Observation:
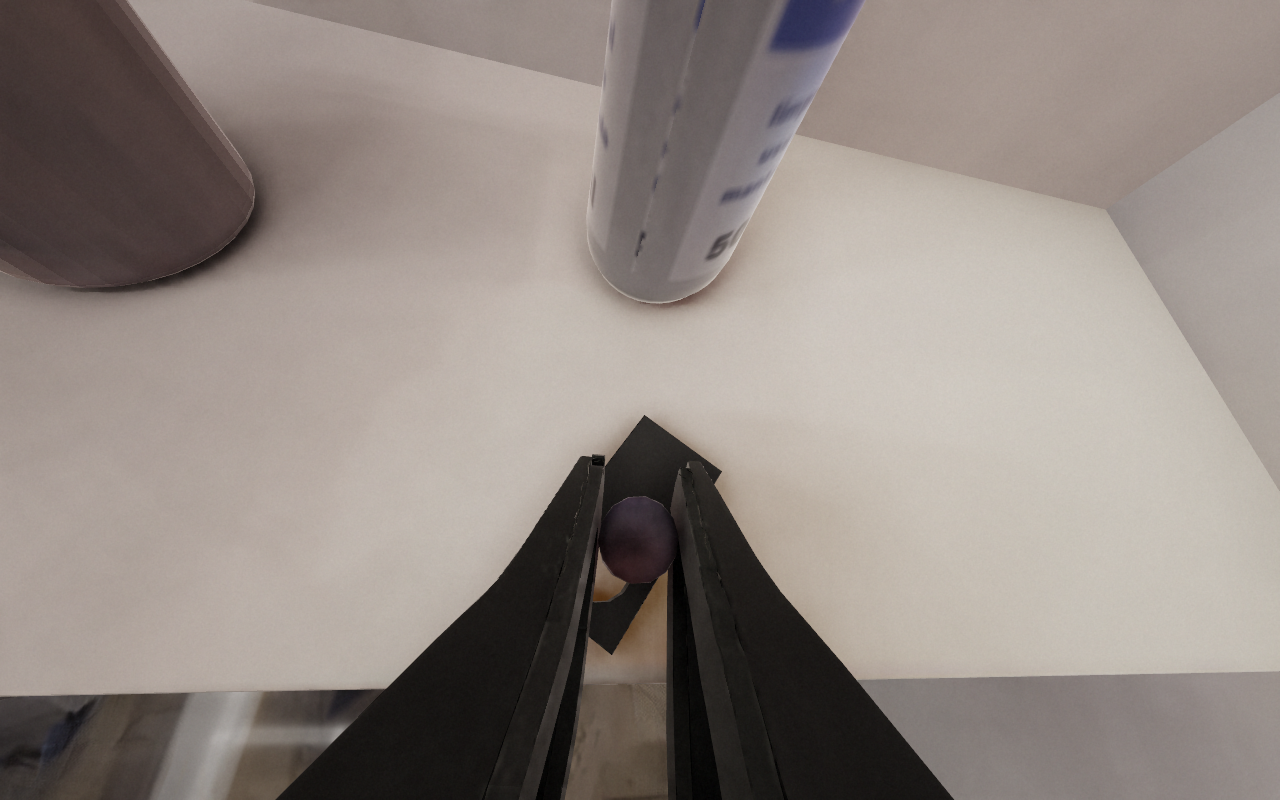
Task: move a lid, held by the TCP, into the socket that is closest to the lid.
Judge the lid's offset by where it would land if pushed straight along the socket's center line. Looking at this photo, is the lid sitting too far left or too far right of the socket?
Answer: It's sitting too far right.

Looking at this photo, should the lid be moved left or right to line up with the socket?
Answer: It should be moved left.

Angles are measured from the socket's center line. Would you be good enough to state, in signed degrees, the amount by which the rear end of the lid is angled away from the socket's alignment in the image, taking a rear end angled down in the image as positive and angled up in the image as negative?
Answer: +2°

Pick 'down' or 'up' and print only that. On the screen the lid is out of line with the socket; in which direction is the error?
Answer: up

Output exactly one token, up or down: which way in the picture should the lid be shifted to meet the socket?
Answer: down

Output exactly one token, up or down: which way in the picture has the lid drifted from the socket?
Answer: up

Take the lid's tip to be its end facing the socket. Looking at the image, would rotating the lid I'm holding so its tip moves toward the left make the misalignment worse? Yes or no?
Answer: No

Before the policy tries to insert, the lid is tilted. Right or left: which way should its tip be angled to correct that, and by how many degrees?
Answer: Left, 8 degrees

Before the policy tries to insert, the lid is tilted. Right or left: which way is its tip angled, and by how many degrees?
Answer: Right, 8 degrees
